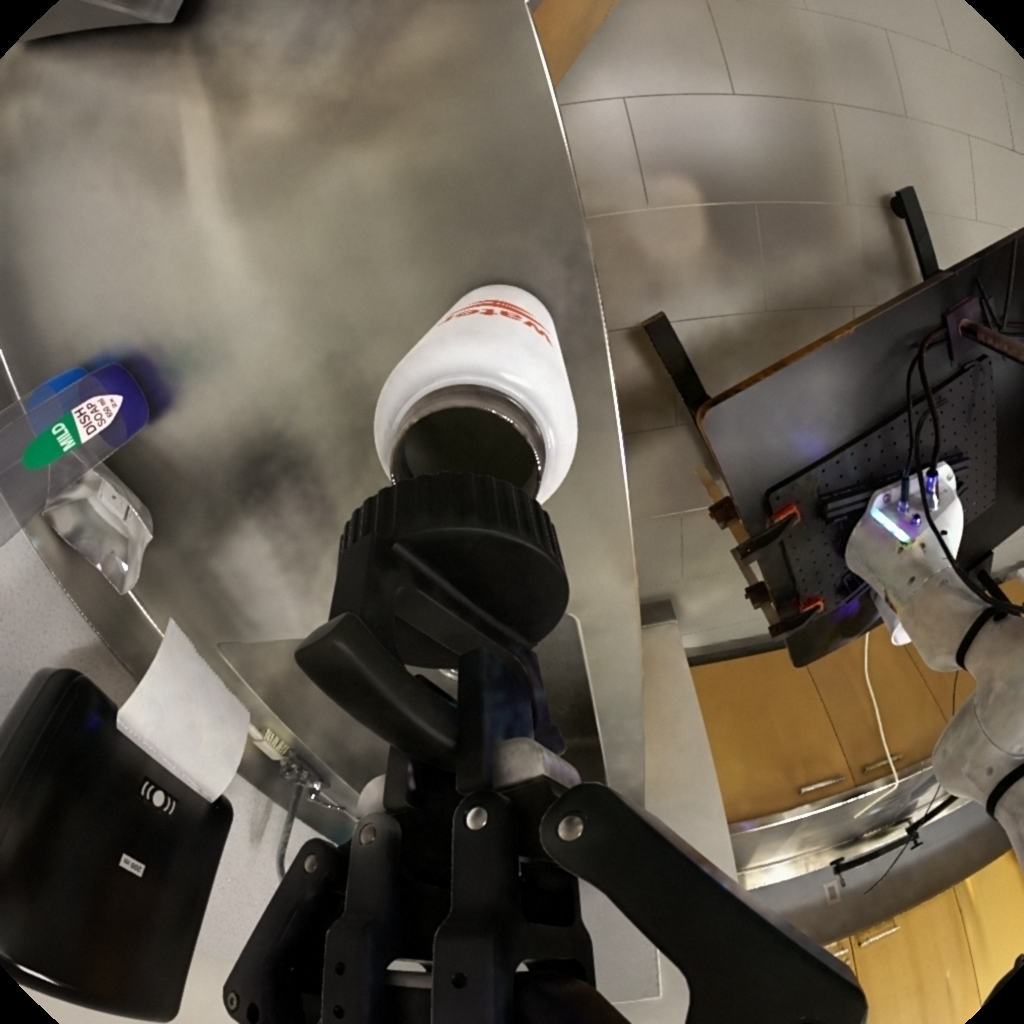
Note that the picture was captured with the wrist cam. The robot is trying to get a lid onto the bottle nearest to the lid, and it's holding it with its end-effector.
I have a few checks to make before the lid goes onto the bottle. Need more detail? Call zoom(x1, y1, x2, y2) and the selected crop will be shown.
zoom(300, 340, 740, 780)
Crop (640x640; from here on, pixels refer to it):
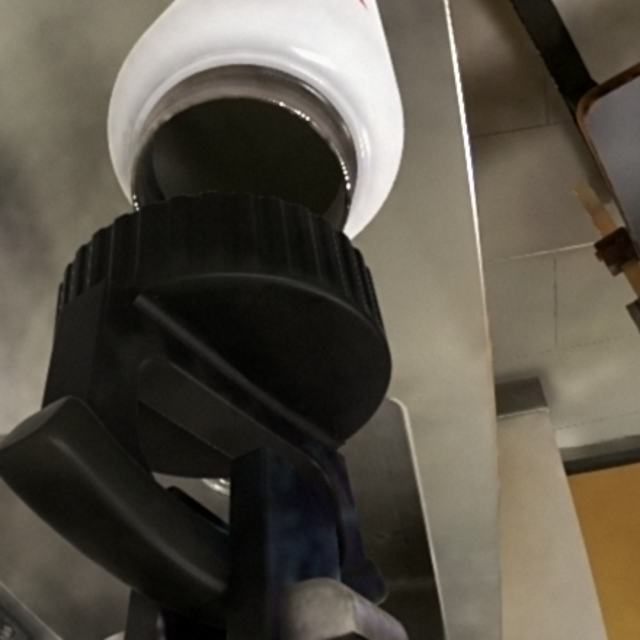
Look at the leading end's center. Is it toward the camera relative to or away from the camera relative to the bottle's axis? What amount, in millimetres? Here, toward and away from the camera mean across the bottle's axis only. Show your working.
Leading end at (216, 316), bottle at (238, 198)
Gap along the axis ≈ 36.8 mm
Pushed straight on, it lands at (236, 227)
Its miss has a component of 28.4 px away from the camera
Scale that way ≈ 3.32 px/mm
Offset = 28.4 / 3.32 = 8.6 mm
Answer: Away, 8.6 mm
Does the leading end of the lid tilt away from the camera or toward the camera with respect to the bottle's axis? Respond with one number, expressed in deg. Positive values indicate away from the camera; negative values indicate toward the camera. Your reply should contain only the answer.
-6
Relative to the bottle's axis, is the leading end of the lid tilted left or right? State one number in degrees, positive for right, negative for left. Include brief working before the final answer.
Leading end at (216, 316)
30 mm back along its center line: (223, 434)
If it were straight, that would be at (195, 419)
The difference has a component of 31.6 px right
At about 5.38 px/mm, that's 31.6 / 5.38 = 5.9 mm
Its back end leans asin(5.9 / 30) = 11° that way, so its leading end points left
Answer: -11
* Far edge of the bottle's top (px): (218, 286)
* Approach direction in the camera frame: [0.03, -0.55, 0.83]
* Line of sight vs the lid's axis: 48°
